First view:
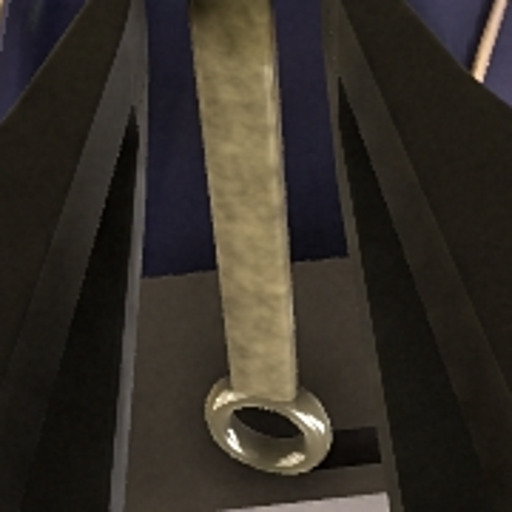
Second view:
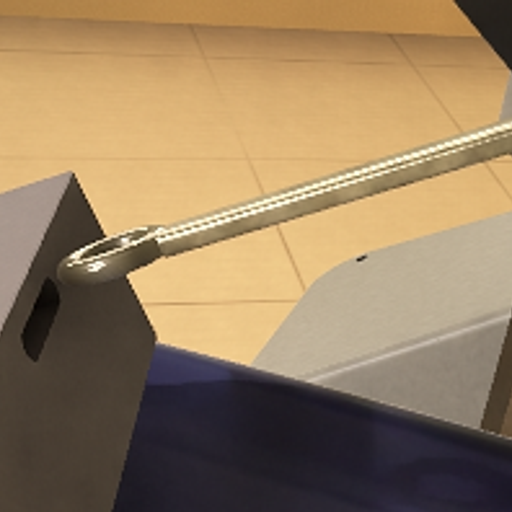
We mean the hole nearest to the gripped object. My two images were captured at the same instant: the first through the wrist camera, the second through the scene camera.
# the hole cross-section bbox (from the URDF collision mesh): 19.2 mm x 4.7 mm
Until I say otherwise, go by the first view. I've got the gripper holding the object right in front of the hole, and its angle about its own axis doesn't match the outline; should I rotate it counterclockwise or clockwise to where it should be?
Rotate it 14° counterclockwise.

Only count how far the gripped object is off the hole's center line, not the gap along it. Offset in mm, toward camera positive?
2 mm

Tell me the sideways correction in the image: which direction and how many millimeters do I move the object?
Right, 9 mm

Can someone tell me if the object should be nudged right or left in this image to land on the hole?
It should be nudged right.
